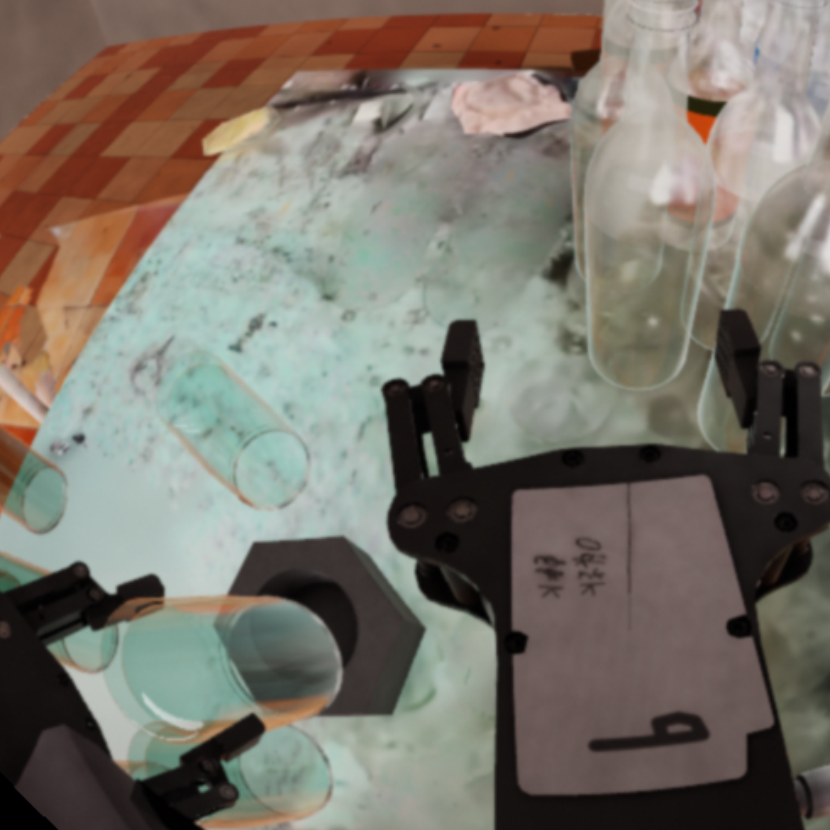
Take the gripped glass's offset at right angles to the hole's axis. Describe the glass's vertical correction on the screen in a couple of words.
Move it up
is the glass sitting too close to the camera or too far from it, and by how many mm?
too close to the camera, 5.7 mm
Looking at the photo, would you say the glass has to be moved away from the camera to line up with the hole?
Yes
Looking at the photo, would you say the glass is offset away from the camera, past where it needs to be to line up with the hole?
No
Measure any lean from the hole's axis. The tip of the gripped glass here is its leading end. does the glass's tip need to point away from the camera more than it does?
no
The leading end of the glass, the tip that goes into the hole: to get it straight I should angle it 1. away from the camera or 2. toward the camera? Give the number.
2
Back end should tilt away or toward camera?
away
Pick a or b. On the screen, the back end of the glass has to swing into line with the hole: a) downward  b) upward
b
